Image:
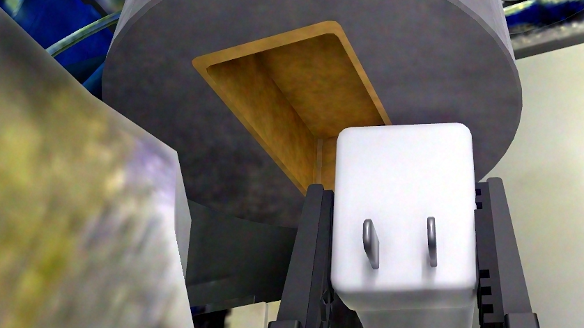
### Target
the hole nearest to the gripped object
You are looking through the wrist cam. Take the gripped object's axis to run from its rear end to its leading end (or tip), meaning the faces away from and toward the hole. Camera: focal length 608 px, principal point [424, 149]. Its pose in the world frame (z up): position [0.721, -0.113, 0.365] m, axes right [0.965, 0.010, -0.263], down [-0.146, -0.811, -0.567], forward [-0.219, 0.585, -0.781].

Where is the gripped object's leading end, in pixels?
[411, 175]
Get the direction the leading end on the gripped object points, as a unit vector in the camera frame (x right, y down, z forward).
[-0.02, -0.89, 0.45]
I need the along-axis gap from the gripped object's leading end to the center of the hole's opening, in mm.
6.3
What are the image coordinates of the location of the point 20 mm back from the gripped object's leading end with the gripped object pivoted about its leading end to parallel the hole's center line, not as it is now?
[415, 236]
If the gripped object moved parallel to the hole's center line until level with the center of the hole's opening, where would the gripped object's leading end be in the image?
[409, 157]
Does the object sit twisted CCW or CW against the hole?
It sits twisted 13° CW.
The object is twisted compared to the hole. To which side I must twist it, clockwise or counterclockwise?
Counterclockwise
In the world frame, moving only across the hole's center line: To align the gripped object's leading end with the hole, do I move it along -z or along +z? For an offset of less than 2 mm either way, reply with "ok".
+z
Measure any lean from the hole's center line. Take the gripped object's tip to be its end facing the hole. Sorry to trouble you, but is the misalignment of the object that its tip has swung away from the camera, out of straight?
No
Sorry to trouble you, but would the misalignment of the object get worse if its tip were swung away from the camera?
No
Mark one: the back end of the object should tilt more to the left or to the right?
right
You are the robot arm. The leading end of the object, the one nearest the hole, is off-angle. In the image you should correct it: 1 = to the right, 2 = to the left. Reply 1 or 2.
2
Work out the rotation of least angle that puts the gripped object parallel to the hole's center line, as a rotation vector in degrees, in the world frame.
[-9, -1, 6]
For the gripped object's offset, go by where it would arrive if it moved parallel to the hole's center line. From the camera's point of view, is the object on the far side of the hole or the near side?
The far side
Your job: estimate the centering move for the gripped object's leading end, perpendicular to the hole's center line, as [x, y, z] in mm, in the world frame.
[-18.7, -1.7, 20.8]
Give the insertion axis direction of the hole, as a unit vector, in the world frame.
[-0.09, 1.00, 0.00]
